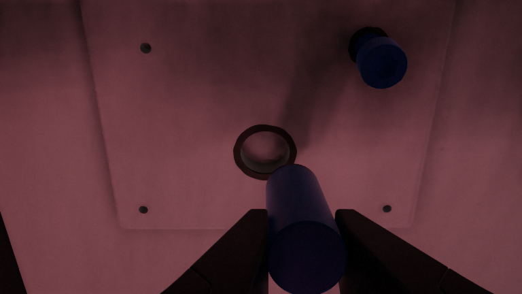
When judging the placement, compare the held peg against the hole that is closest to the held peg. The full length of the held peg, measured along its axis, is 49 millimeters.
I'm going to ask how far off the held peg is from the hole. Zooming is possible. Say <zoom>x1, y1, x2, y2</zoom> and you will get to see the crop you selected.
<zoom>120, 54, 360, 294</zoom>
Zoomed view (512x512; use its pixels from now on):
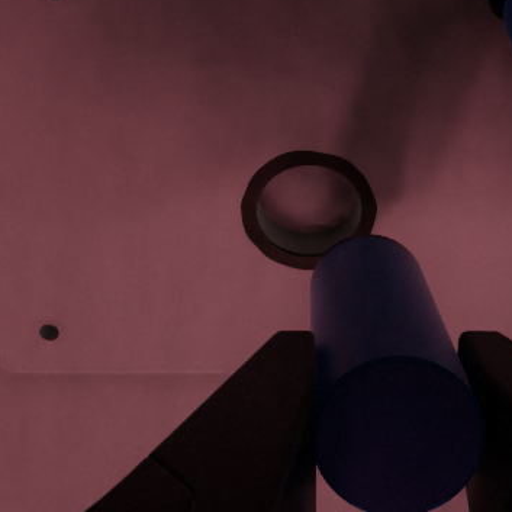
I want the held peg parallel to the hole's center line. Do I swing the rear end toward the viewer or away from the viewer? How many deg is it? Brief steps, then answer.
If it were straight, the held peg would be seen about 34° from end-on
It's seen about 16° from end-on
Its rear end leans 34 - 16 = 18° toward the viewer, so its leading end points away from the viewer
Answer: 18° away
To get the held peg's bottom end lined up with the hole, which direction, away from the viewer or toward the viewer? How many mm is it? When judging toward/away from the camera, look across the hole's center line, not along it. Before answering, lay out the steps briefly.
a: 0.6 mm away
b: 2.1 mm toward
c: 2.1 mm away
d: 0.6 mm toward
Leading end at [367, 288], hole at [309, 212]
Gap along the axis ≈ 24.1 mm
Pushed straight in, it lands at [356, 205]
Its miss has a component of 3.3 px toward the viewer
Scale that way ≈ 5.39 px/mm
Offset = 3.3 / 5.39 = 0.6 mm
Answer: a
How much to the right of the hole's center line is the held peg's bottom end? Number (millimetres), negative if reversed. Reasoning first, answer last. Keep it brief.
Leading end at [367, 288], hole at [309, 212]
Gap along the axis ≈ 24.1 mm
Pushed straight in, it lands at [356, 205]
Its miss has a component of 48.1 px to the right
Scale that way ≈ 6.18 px/mm
Offset = 48.1 / 6.18 = 7.8 mm
Answer: +7.8
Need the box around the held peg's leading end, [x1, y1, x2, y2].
[310, 233, 424, 342]
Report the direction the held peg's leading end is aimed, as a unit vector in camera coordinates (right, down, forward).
[0.01, -0.19, 0.98]
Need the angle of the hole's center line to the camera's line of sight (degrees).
29
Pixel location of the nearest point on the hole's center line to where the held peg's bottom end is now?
[312, 296]
